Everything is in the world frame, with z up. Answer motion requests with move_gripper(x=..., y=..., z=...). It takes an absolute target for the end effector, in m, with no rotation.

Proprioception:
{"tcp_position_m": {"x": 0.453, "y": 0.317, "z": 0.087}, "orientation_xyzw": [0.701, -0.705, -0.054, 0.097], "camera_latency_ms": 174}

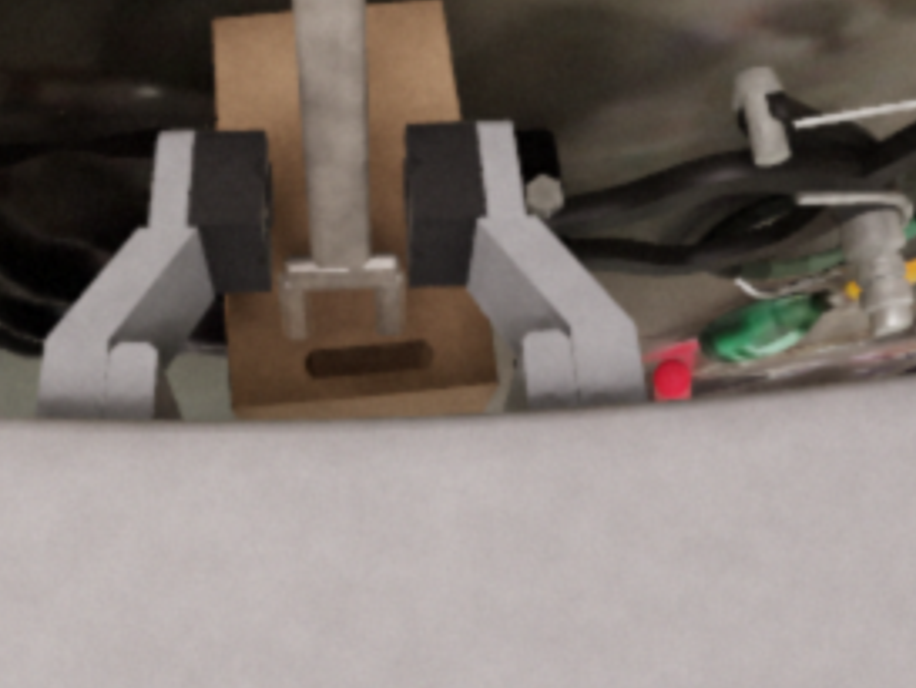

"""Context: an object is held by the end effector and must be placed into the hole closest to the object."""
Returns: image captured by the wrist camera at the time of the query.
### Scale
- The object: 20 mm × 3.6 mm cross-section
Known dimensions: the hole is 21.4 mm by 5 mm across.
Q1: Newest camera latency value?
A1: 174 ms
